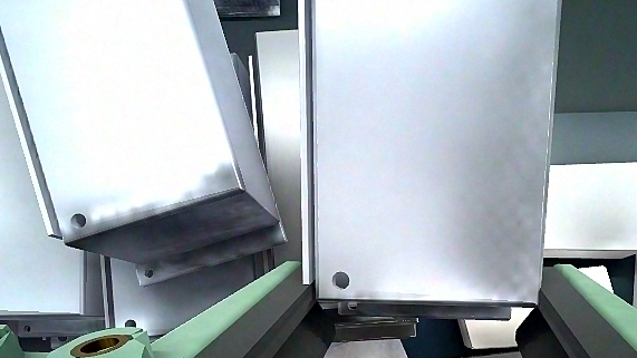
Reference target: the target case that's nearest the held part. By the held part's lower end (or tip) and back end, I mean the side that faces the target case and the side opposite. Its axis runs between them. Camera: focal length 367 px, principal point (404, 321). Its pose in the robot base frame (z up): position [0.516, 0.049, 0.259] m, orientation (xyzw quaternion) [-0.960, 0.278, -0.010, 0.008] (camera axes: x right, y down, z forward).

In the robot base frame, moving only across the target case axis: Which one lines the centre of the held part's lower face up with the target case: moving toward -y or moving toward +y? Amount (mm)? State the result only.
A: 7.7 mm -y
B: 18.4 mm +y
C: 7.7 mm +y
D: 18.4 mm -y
B
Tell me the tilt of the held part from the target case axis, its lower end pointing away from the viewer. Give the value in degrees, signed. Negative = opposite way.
8
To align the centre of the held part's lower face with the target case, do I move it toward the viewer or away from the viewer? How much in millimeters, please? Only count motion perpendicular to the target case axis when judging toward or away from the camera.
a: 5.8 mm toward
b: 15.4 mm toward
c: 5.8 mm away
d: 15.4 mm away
c
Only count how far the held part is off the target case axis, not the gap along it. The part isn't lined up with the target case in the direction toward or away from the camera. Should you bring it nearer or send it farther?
Farther
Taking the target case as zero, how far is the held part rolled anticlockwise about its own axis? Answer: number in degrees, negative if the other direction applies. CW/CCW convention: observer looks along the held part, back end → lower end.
-6
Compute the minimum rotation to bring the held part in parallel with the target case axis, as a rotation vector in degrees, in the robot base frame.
[-5, 10, 0]
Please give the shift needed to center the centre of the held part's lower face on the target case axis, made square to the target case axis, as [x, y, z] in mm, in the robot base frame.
[-25.5, 18.4, 0.0]
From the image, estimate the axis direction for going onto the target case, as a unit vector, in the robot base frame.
[0.00, 0.00, -1.00]
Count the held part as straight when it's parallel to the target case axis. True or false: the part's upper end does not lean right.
true
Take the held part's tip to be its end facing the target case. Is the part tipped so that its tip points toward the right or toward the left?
Its tip points toward the right.
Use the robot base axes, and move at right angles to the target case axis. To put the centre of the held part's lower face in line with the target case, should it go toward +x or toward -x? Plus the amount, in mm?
-x, 25.5 mm
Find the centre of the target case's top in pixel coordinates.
(335, 161)
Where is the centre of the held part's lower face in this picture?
(428, 130)
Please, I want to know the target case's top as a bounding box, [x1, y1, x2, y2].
[252, 19, 418, 307]
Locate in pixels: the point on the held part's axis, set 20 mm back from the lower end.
(426, 98)
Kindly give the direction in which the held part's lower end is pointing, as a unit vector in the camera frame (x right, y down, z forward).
[0.08, -0.14, 0.99]
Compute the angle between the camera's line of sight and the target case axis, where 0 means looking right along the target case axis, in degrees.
26 deg
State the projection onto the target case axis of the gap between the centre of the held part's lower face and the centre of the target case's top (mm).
25.1 mm
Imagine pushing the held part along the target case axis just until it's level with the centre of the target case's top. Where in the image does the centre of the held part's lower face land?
(422, 167)
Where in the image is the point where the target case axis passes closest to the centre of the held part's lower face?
(319, 122)
